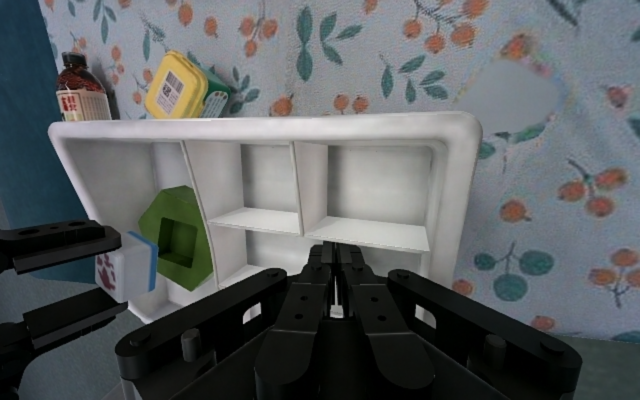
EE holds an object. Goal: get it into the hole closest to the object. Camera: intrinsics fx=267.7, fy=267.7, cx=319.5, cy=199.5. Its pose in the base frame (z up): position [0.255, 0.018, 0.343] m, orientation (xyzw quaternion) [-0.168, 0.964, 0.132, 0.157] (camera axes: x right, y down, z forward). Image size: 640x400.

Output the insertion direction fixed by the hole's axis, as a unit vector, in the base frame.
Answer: [0.00, 0.00, -1.00]

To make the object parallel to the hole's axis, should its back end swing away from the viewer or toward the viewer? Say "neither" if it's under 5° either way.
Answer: Toward

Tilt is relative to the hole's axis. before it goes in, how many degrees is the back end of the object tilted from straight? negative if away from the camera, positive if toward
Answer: -10°

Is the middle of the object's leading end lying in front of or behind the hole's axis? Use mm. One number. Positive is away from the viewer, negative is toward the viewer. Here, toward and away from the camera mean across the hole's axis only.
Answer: -2.6

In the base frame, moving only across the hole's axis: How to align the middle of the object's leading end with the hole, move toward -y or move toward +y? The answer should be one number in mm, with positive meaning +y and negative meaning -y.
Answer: 0.4

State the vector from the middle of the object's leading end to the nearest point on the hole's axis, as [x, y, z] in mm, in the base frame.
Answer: [3.2, 0.4, 0.0]
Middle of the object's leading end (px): [144, 259]
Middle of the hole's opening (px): [175, 242]
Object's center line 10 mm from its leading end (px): [125, 264]
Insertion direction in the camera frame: [0.35, -0.20, 0.92]
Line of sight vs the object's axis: 68°
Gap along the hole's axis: 25.2 mm
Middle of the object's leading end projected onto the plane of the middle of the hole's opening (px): [179, 244]
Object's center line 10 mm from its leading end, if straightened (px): [127, 266]
